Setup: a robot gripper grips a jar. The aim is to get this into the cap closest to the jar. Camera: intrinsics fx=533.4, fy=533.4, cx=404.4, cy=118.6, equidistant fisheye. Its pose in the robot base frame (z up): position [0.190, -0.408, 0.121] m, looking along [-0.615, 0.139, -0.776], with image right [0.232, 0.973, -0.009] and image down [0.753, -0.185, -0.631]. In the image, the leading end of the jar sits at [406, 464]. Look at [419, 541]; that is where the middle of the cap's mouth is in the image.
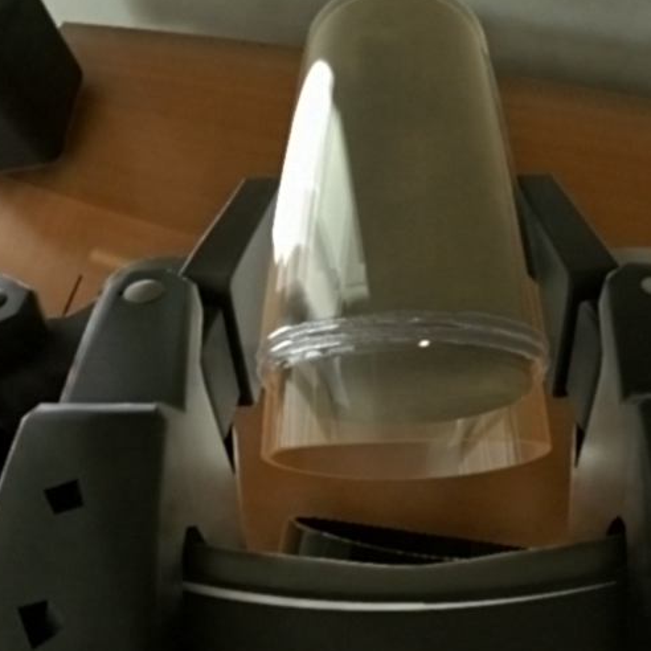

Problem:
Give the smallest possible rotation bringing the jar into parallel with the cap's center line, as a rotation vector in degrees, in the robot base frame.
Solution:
[2, 5, -11]

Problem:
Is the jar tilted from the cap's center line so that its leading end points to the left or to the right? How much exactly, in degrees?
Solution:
Right, 11.4°

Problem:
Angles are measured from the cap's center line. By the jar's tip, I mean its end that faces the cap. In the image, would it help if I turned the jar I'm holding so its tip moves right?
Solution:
No

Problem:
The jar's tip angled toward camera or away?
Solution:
toward

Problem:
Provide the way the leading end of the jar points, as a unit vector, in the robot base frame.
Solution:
[0.97, -0.20, 0.10]

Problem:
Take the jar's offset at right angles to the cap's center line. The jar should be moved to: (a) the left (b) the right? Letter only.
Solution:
b

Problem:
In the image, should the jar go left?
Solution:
No

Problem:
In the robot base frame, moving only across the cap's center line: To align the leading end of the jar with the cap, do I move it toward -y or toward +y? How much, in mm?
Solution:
+y, 4 mm

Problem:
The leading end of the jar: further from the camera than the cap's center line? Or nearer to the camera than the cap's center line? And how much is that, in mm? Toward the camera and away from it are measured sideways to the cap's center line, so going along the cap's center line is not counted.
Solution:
Hard to tell from this view: probably between 26 mm nearer and 14 mm nearer. I'd look again from closer, or from another side.
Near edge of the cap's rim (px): [420, 555]
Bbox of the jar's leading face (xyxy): [261, 438, 551, 479]
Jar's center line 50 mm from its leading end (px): [398, 183]
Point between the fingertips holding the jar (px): [399, 223]
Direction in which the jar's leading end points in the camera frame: [0.03, 0.71, -0.71]
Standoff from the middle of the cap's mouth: 13 mm
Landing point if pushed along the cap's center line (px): [390, 549]
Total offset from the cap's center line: 21 mm
